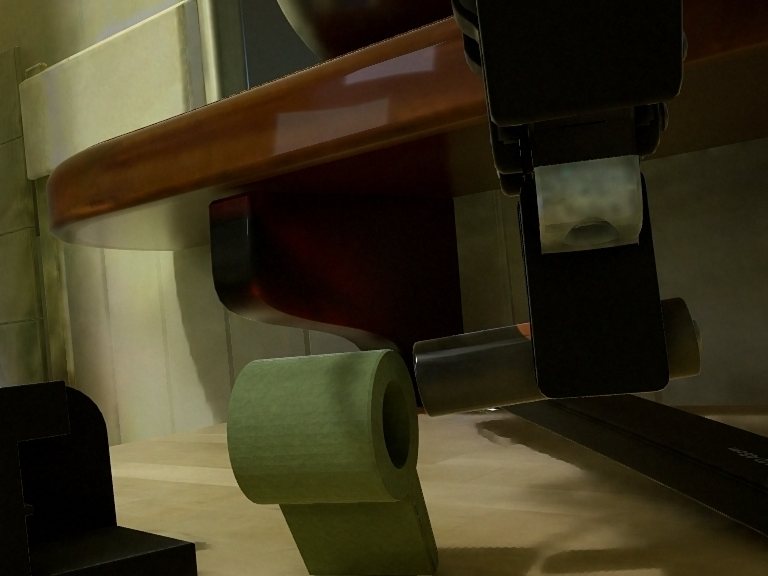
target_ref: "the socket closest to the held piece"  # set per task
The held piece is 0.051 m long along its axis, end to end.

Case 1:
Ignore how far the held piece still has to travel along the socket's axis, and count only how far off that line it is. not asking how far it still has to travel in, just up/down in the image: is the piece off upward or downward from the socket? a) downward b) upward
b
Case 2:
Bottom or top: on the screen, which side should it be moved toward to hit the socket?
bottom
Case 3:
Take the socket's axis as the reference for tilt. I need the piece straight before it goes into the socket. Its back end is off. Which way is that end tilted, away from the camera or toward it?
Away from the camera.
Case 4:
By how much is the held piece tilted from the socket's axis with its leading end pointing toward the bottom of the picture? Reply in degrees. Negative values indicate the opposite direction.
+7
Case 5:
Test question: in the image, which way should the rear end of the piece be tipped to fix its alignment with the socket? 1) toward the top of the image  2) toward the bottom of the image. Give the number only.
2
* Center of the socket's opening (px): [396, 424]
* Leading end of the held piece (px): [418, 380]
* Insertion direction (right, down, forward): [-0.94, 0.10, 0.32]
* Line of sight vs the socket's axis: 71 degrees
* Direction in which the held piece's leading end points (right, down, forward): [-0.96, 0.21, 0.17]
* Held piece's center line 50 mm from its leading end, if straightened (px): [704, 361]
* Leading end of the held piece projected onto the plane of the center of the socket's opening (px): [393, 382]
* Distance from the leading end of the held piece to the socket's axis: 0.0077 m
